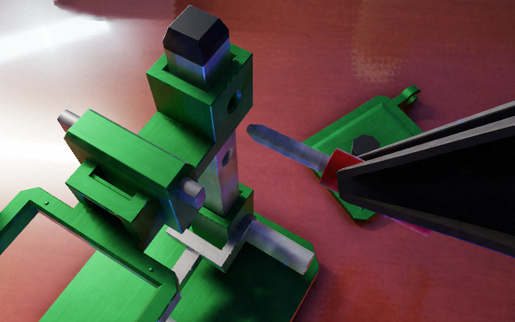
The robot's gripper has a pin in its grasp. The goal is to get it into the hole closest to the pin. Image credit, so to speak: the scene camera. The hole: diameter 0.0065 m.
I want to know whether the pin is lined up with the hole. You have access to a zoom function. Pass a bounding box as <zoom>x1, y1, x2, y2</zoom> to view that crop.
<zoom>160, 40, 330, 210</zoom>
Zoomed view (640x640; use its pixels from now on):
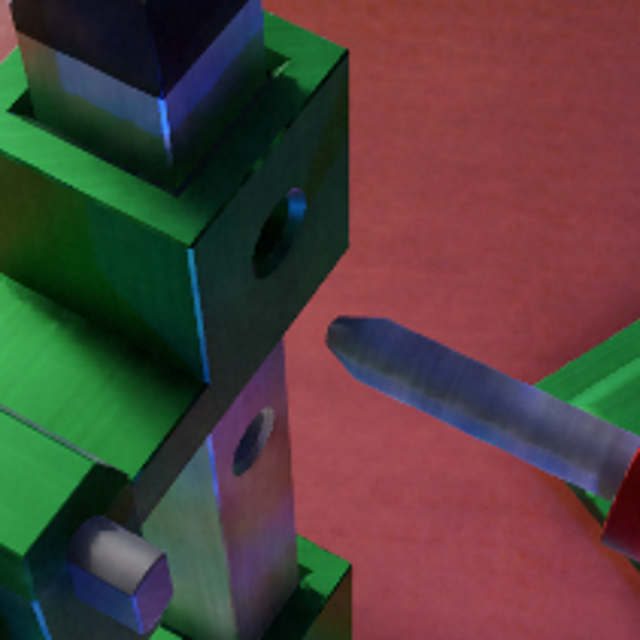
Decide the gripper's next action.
Move the pin 5.3 mm up in the image and 3.7 mm towards the camera. Then push it straight in.
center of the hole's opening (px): [276, 233]
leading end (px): [330, 329]
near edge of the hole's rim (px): [264, 226]
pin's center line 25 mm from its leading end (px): [589, 452]
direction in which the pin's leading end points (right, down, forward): [-0.88, -0.43, 0.22]
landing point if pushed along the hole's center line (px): [261, 294]
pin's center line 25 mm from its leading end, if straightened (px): [584, 460]
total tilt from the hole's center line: 2°
